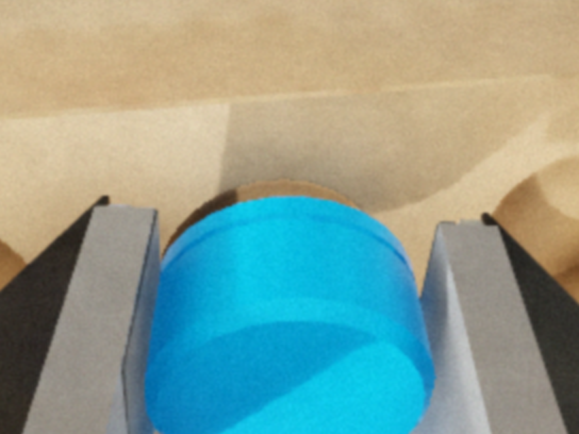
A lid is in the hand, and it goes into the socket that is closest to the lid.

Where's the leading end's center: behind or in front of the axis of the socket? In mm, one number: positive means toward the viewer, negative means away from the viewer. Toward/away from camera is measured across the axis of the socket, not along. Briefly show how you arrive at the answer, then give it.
Leading end at (284, 290), socket at (271, 273)
Gap along the axis ≈ 14.0 mm
Pushed straight in, it lands at (266, 220)
Its miss has a component of 52.1 px toward the viewer
Scale that way ≈ 5.86 px/mm
Offset = 52.1 / 5.86 = 8.9 mm
Answer: 8.9
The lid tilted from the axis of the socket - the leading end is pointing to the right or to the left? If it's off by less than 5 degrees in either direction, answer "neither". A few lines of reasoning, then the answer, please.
Leading end at (284, 290)
10 mm back along its center line: (288, 362)
If it were straight, that would be at (301, 353)
The difference has a component of 14.4 px to the left
At about 9.52 px/mm, that's 14.4 / 9.52 = 1.5 mm
Its back end leans asin(1.5 / 10) = 9° that way, so its leading end points to the right
Answer: Right
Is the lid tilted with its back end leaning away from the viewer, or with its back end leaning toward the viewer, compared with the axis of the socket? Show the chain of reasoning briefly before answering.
Leading end at (284, 290)
10 mm back along its center line: (288, 362)
If it were straight, that would be at (301, 353)
The difference has a component of 6.9 px away from the viewer
At about 6.83 px/mm, that's 6.9 / 6.83 = 1.0 mm
Its back end leans asin(1.0 / 10) = 6° that way, so its leading end points toward the viewer
Answer: Away
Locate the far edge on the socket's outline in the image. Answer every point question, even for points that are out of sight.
(290, 351)
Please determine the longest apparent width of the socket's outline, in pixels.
223 px
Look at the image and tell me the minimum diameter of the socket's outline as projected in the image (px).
172 px
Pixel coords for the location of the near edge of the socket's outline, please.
(248, 183)
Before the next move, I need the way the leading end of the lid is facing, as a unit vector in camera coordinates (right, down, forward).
[-0.05, -0.58, 0.82]
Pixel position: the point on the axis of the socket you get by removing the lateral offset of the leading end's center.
(288, 347)
